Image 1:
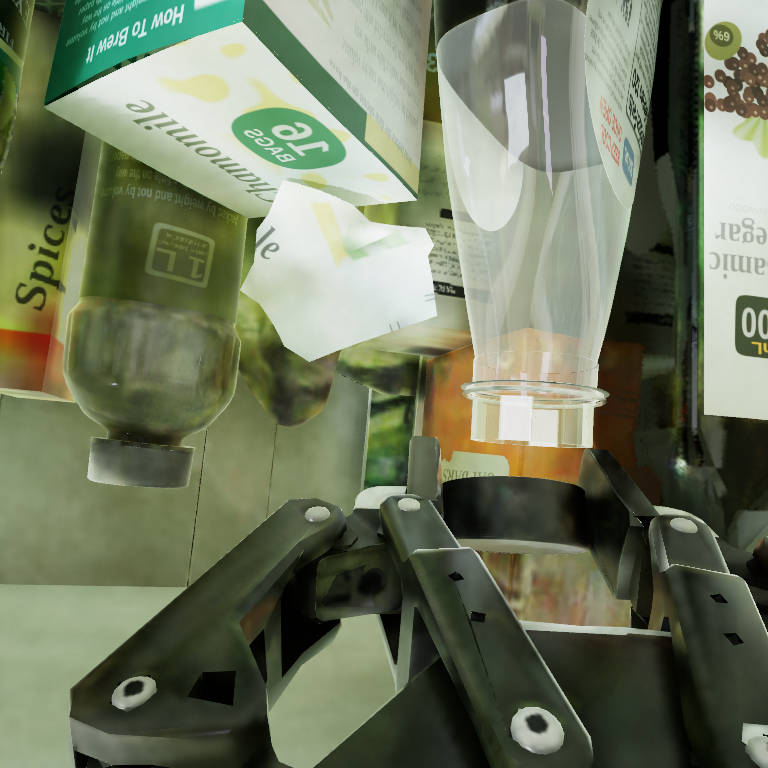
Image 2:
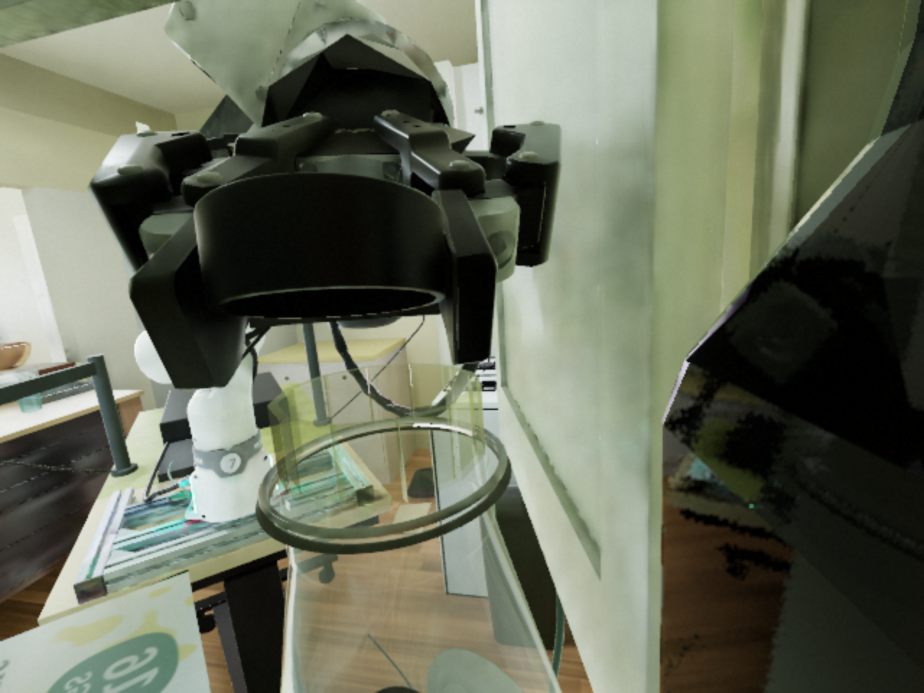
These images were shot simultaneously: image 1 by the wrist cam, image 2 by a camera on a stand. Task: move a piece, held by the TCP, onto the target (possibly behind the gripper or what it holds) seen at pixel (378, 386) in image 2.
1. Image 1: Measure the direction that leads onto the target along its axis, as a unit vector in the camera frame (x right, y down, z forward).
[0.09, -0.99, 0.13]
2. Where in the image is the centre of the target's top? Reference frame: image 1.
[529, 444]
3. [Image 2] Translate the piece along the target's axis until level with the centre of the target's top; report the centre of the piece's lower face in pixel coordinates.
[344, 378]
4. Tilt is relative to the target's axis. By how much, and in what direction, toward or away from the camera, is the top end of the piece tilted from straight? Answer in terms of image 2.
12° away from the camera
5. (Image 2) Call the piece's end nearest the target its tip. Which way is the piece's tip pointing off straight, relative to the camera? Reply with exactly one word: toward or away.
toward
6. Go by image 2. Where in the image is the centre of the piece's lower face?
[335, 307]
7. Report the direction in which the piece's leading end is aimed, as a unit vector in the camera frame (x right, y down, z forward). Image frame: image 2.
[0.07, 1.00, -0.01]
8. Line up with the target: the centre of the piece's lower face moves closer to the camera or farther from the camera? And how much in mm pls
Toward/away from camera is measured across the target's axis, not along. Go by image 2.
8.4 mm closer
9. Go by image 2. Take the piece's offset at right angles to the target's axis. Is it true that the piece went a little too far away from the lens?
Yes
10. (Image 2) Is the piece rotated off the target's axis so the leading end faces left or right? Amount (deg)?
4° left
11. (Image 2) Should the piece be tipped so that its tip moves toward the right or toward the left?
Its tip should move toward the right.
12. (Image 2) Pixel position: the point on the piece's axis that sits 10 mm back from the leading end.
[331, 249]
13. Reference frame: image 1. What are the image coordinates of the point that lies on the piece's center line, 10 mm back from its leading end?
[510, 527]
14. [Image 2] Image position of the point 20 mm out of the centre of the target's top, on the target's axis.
[363, 261]
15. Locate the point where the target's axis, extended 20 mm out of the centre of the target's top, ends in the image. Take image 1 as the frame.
[525, 516]
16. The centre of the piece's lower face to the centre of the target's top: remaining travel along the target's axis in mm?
12.8 mm
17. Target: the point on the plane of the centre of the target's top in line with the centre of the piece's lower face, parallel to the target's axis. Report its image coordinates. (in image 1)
[512, 441]
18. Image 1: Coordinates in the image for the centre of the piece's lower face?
[509, 489]
